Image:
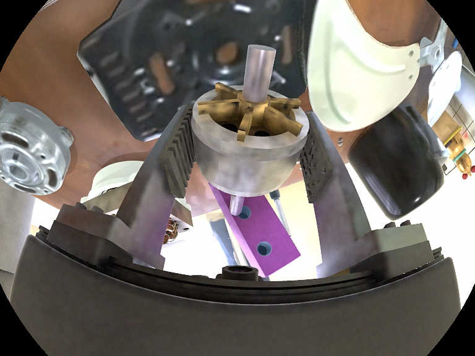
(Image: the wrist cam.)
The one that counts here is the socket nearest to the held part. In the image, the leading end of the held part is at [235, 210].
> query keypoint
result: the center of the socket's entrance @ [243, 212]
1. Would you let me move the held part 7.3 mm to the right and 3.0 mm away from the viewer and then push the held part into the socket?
No. Swing the held part's tail end 5.9 degrees toward the viewer, pivoting on its leading end. Then make that move, and push it straight in.
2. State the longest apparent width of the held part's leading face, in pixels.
12
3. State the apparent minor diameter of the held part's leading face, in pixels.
10
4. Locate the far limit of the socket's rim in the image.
[245, 206]
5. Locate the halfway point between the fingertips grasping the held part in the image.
[248, 126]
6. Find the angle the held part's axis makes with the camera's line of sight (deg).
27.3
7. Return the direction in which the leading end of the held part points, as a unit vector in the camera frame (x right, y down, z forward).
[-0.09, 0.60, 0.79]
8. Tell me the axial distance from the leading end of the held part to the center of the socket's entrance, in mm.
9.2
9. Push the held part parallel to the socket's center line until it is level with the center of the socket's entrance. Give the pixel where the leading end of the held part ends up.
[235, 213]
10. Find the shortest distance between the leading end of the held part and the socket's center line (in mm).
7.9
